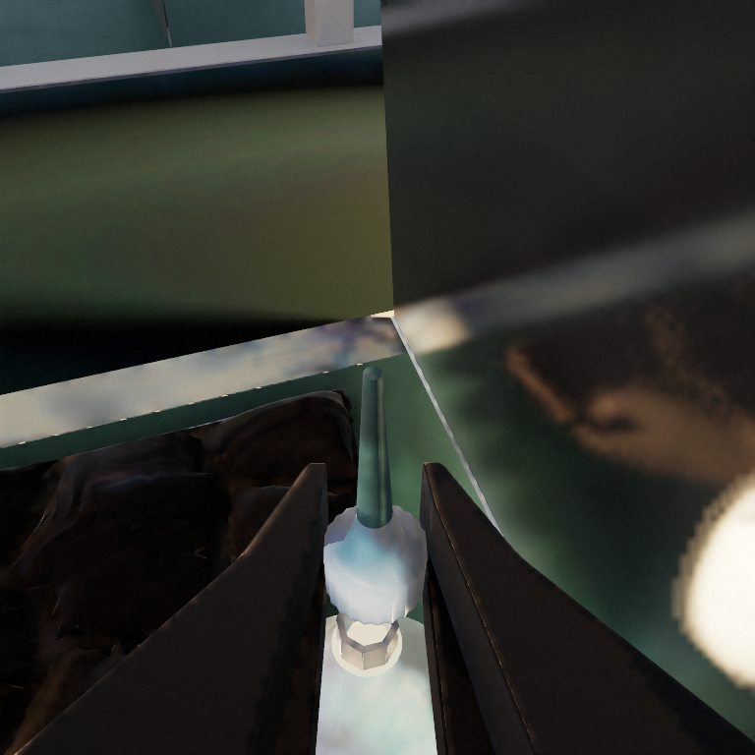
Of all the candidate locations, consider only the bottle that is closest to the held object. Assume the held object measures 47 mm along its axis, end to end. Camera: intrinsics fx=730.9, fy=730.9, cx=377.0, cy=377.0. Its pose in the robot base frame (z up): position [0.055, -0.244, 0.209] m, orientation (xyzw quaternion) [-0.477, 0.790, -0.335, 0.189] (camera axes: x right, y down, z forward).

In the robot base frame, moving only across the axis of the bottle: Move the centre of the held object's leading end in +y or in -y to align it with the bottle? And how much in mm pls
2.6 mm -y

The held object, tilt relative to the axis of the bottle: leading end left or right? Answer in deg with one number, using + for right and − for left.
1

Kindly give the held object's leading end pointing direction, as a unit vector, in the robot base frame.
[0.01, -0.03, -1.00]

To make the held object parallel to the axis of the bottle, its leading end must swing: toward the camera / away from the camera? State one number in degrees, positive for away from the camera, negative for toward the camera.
-1

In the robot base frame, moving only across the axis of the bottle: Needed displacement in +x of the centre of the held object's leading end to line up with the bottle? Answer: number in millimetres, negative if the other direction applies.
7.1

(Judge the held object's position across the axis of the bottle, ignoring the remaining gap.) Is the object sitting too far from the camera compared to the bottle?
No

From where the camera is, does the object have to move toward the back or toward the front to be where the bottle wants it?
back

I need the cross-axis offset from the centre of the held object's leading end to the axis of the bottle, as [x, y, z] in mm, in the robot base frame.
[7.1, -2.6, 0.0]

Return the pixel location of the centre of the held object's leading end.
(375, 577)

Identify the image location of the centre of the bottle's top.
(367, 622)

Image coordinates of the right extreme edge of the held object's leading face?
(426, 578)

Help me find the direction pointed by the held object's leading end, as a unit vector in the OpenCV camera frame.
[0.01, 0.69, 0.72]

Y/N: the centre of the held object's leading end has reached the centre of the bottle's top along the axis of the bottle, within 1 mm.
no

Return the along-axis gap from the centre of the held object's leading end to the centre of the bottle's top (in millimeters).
29.9

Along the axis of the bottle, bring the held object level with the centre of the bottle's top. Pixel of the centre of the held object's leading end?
(372, 660)

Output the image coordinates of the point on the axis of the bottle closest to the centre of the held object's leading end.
(369, 537)

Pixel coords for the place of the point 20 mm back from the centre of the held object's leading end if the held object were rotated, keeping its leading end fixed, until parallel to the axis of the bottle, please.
(377, 503)
